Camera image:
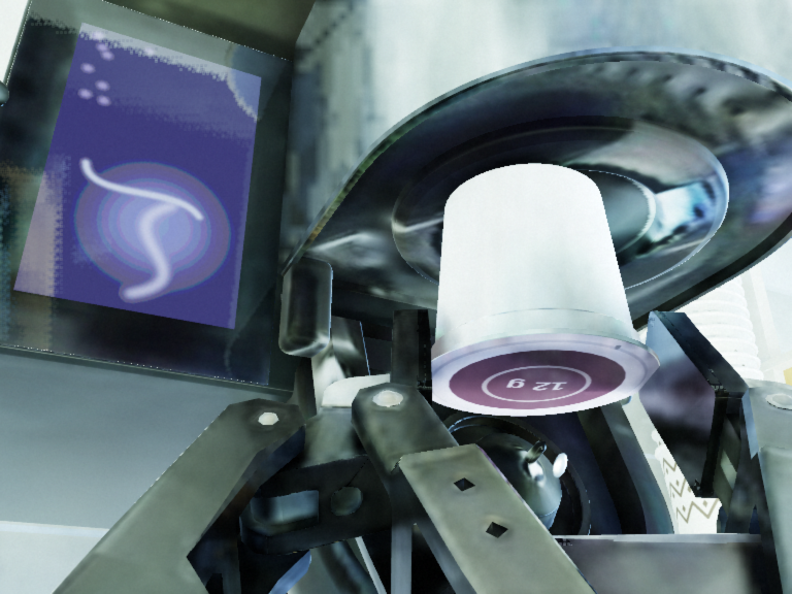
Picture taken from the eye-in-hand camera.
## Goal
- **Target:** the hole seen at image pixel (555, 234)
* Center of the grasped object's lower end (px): (521, 206)
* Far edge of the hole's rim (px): (558, 282)
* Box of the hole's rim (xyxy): [450, 172, 664, 283]
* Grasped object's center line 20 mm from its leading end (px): (527, 281)
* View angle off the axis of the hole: 59°
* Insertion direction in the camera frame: [0.00, -0.89, 0.45]
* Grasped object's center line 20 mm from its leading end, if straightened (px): (528, 280)
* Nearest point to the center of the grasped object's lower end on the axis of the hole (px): (556, 243)
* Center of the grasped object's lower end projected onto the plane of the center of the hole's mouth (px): (520, 196)

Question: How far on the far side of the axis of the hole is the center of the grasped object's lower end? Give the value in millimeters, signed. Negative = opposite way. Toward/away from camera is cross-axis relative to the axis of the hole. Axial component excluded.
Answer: -19.2

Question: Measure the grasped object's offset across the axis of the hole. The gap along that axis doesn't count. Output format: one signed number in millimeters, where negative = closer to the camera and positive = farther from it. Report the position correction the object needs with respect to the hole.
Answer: 19.2

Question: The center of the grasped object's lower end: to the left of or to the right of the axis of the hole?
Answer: Left

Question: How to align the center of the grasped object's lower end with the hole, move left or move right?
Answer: Right

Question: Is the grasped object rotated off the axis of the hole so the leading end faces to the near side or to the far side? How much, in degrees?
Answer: 1° to the near side
